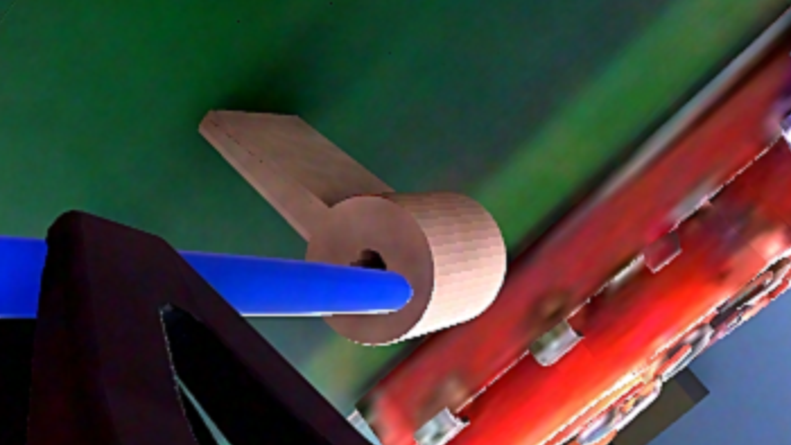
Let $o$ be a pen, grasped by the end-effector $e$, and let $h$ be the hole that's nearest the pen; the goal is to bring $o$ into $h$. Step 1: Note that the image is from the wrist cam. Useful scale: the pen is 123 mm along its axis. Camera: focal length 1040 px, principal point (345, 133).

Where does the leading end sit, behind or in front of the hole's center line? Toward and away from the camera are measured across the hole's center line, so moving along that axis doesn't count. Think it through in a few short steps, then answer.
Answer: Leading end at (404, 292), hole at (367, 269)
Gap along the axis ≈ 2.9 mm
Pushed straight in, it lands at (412, 290)
Its miss has a component of 39.8 px toward the viewer
Scale that way ≈ 4.99 px/mm
Offset = 39.8 / 4.99 = 8.0 mm
Final answer: In front
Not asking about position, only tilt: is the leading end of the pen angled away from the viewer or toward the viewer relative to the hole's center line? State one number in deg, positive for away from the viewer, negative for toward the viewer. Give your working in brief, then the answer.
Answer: If it were straight, the pen would be seen about 29° from end-on
It's seen about 26° from end-on
Its tail end leans 29 - 26 = 3° toward the viewer, so its leading end points away from the viewer
Final answer: 3
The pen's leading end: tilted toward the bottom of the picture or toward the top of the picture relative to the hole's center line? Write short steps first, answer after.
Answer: Leading end at (404, 292)
50 mm back along its center line: (233, 285)
If it were straight, that would be at (224, 332)
The difference has a component of 44.0 px toward the top of the picture
At about 7.82 px/mm, that's 44.0 / 7.82 = 5.6 mm
Its tail end leans asin(5.6 / 50) = 6° that way, so its leading end points toward the bottom of the picture
Final answer: Down
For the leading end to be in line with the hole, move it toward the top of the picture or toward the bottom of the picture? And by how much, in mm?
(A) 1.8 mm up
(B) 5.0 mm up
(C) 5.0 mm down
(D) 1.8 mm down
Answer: B
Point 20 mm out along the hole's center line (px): (305, 280)
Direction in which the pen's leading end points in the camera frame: [0.49, 0.15, 0.86]
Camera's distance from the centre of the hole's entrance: 18.6 cm
